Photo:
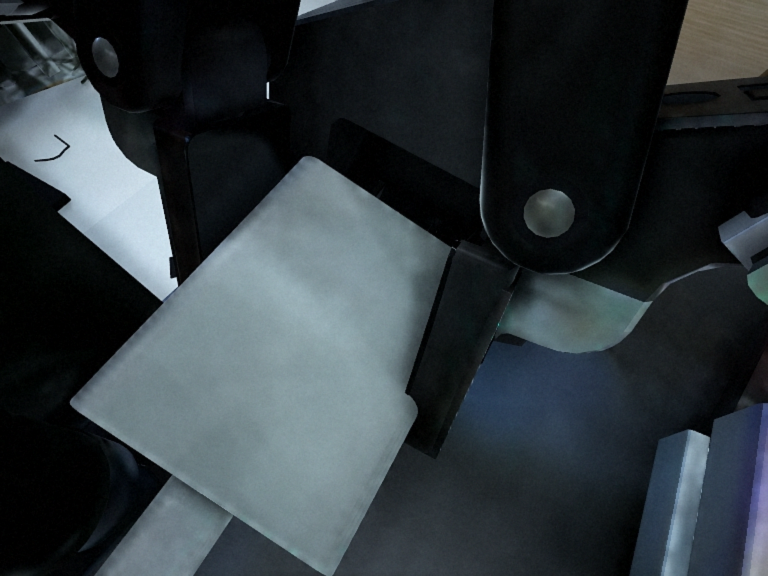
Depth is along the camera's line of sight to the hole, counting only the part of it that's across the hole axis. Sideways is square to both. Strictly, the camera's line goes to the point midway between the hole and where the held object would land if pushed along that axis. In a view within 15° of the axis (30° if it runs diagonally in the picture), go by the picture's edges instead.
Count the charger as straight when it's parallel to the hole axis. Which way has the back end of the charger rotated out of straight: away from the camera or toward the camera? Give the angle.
Away from the camera, 11°

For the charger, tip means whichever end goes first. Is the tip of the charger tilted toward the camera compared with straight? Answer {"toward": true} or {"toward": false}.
{"toward": true}

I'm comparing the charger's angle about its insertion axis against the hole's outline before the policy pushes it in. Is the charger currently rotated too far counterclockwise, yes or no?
No.

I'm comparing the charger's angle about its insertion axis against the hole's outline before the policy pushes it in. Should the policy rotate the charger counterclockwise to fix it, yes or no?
Yes.

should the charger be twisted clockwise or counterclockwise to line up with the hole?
counterclockwise

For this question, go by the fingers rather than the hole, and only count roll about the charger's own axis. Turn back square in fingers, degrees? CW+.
-18°

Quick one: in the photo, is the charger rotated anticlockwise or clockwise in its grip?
It's rotated clockwise in its grip.

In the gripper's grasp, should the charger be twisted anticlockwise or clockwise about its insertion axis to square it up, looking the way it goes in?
Anticlockwise
